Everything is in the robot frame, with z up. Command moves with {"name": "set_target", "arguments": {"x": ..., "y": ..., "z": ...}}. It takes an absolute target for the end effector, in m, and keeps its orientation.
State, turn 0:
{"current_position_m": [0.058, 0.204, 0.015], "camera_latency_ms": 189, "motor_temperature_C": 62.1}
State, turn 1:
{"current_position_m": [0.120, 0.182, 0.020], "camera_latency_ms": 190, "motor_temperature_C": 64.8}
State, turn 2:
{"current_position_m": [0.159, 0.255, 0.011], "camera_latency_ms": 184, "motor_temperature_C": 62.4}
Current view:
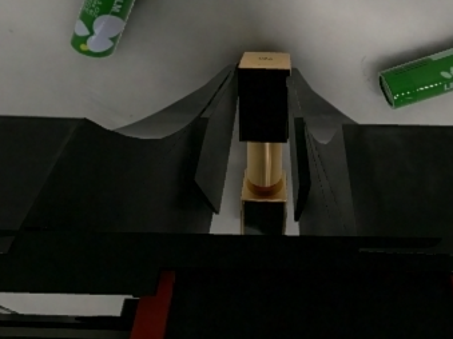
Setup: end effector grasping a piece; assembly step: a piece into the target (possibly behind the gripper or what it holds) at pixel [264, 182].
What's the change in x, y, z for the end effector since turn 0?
[0.101, 0.051, -0.004]
